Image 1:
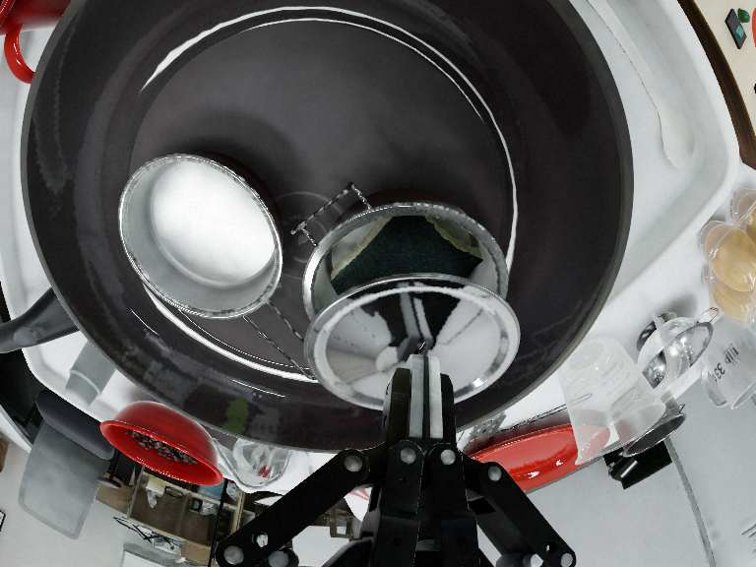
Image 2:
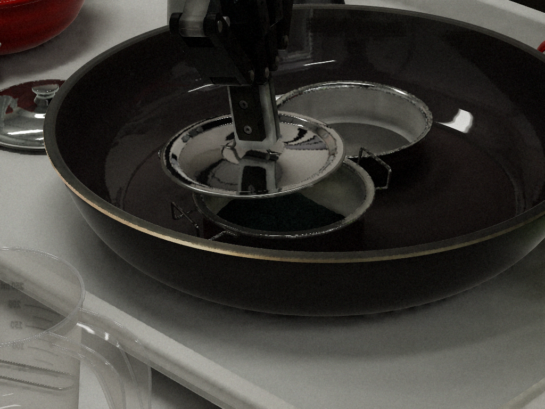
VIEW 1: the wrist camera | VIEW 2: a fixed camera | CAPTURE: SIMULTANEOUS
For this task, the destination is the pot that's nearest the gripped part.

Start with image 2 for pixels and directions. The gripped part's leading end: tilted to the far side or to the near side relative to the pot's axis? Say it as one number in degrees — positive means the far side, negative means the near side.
-1
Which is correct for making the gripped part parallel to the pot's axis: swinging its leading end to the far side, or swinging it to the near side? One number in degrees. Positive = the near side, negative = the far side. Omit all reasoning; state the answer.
-1
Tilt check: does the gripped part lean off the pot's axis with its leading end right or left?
right
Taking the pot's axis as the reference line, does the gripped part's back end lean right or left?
left
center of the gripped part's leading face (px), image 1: [413, 355]
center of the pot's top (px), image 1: [407, 301]
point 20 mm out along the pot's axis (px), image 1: [410, 332]
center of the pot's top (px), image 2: [283, 188]
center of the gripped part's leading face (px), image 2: [253, 156]
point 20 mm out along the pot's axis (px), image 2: [283, 156]
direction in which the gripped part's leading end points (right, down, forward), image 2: [0.05, 0.87, 0.49]
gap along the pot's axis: 20.1 mm
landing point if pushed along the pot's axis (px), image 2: [253, 189]
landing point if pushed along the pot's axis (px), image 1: [410, 325]
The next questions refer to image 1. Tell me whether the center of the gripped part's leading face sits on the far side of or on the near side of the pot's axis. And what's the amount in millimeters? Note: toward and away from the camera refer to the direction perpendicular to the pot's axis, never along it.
far side, 16.0 mm
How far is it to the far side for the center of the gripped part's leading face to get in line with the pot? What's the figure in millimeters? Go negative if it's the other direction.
-16.0
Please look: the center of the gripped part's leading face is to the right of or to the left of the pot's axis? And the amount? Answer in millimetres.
right, 0.2 mm
